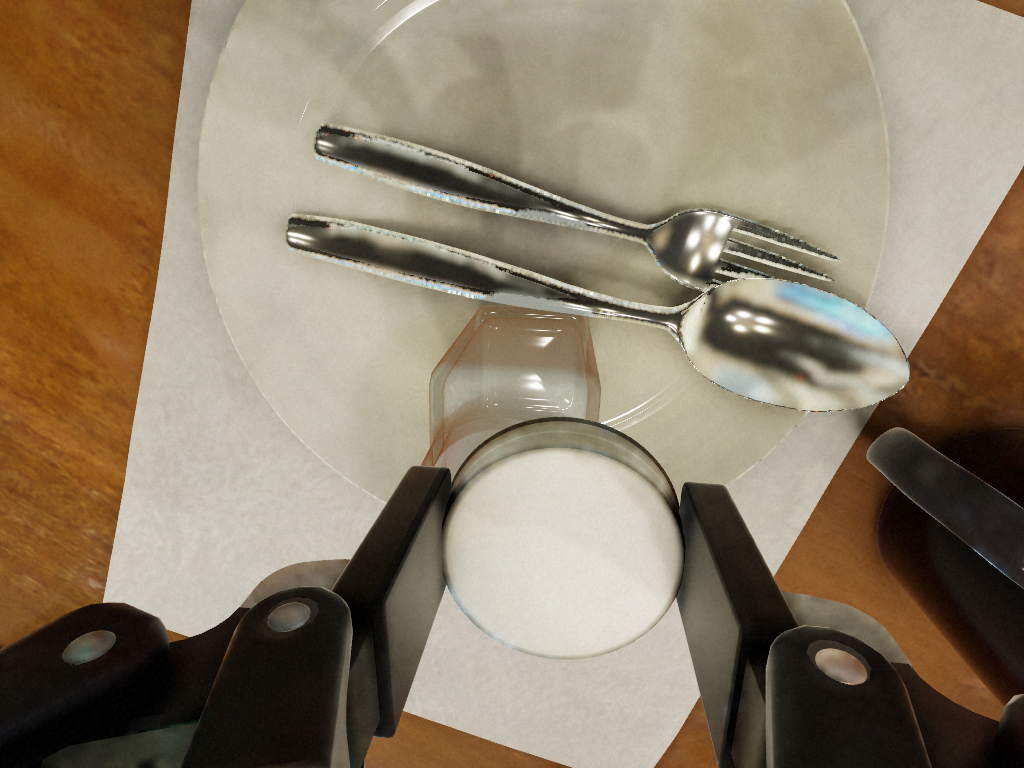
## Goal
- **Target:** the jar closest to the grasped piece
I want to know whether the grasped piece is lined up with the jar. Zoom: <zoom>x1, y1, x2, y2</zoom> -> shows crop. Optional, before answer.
<zoom>310, 200, 850, 740</zoom>
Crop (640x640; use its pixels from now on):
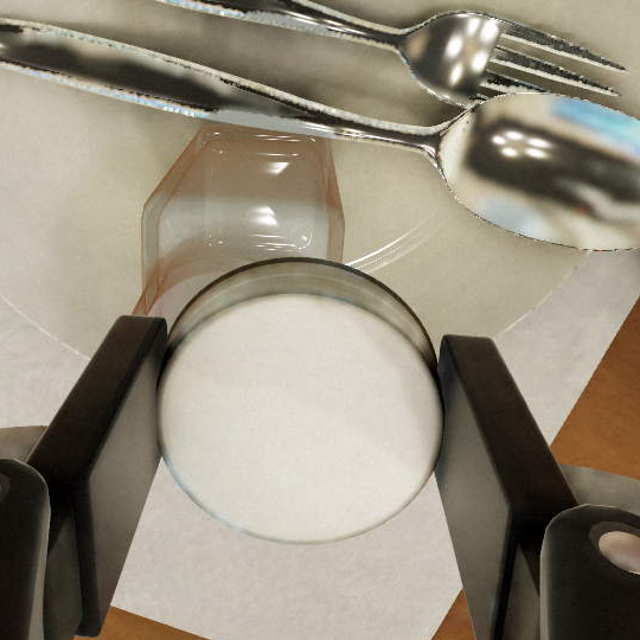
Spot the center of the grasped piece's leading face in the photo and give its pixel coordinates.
(297, 385)
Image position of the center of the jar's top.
(227, 355)
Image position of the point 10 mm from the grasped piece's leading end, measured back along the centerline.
(296, 421)
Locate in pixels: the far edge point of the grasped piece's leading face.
(281, 500)
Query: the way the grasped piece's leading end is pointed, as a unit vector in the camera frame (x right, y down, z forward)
[0.09, -0.29, 0.95]
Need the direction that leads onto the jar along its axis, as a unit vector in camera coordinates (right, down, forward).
[0.09, -0.31, 0.95]
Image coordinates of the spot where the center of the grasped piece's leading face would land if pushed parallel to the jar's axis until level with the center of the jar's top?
(297, 345)
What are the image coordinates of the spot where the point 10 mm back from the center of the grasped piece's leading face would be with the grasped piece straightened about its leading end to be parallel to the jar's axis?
(296, 423)
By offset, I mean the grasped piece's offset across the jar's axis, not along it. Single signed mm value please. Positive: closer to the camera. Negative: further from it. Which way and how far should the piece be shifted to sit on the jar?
-3.7
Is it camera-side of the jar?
Yes.
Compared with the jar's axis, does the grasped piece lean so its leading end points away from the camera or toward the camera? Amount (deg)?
away, 1°
